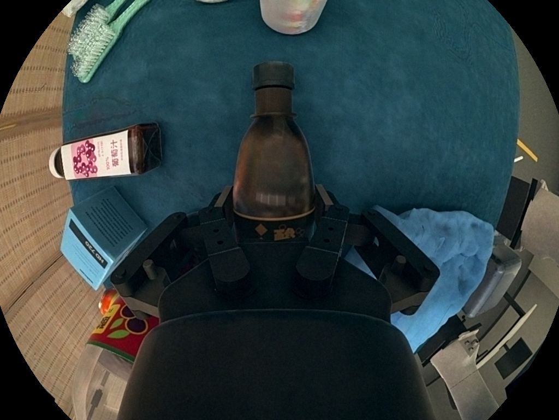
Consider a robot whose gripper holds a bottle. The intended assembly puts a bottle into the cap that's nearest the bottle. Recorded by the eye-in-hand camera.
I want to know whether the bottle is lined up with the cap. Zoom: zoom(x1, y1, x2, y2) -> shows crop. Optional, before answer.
zoom(210, 70, 410, 270)
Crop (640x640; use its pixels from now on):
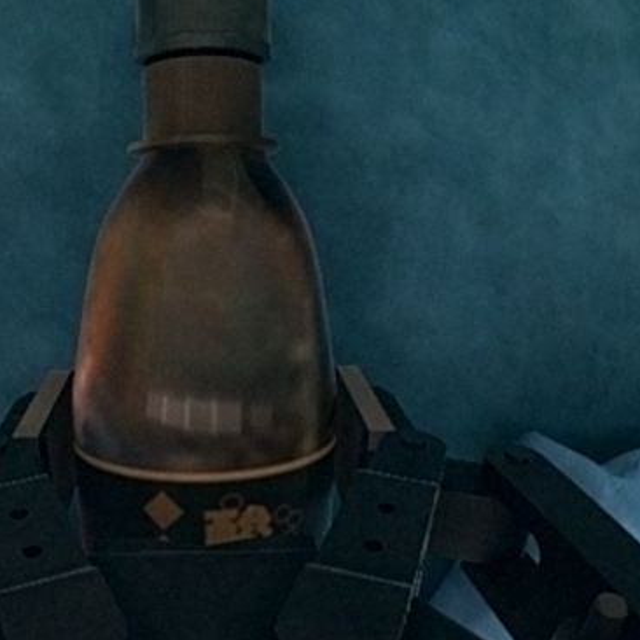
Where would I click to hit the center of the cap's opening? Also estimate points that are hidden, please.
(203, 60)
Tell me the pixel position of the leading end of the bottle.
(202, 70)
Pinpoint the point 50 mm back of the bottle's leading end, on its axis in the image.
(205, 299)
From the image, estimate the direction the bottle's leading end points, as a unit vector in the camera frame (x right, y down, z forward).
[-0.01, -0.95, -0.32]
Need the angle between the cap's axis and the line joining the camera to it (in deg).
78.8°
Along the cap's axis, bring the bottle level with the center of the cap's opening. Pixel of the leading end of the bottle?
(202, 49)
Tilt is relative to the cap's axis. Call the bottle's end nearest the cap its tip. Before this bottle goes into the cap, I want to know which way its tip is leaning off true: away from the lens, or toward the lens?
Away from the lens
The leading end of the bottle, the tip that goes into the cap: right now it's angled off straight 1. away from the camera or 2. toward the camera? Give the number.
1
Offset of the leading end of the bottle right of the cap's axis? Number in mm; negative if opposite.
-0.2
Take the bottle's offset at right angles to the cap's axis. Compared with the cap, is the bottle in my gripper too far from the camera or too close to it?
It's too close to the camera.
